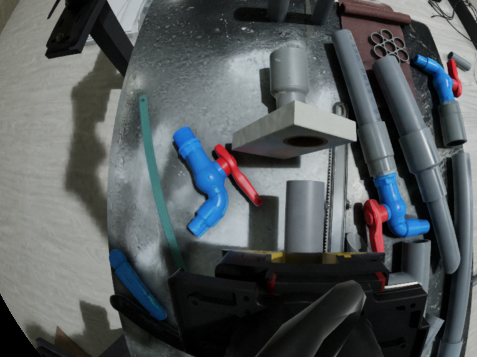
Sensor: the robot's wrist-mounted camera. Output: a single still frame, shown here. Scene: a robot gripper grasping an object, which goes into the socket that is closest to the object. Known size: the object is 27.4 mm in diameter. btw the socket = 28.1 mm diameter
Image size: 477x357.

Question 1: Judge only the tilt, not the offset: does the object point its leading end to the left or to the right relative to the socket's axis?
Right
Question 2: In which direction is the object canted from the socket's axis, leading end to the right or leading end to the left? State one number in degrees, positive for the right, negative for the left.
+2
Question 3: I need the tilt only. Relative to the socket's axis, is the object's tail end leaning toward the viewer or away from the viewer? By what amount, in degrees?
1 degree away
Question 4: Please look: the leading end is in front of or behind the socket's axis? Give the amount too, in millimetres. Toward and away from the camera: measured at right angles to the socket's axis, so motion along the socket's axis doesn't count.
Hard to tell from this view: probably between 10.0 mm in front and 3.0 mm behind. I'd look again from closer, or from another side.
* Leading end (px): (305, 181)
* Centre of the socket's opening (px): (305, 142)
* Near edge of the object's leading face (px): (305, 180)
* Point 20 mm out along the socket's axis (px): (305, 168)
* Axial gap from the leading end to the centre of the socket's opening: 30.5 mm
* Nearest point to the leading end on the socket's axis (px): (304, 182)
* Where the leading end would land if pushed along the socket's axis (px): (305, 140)
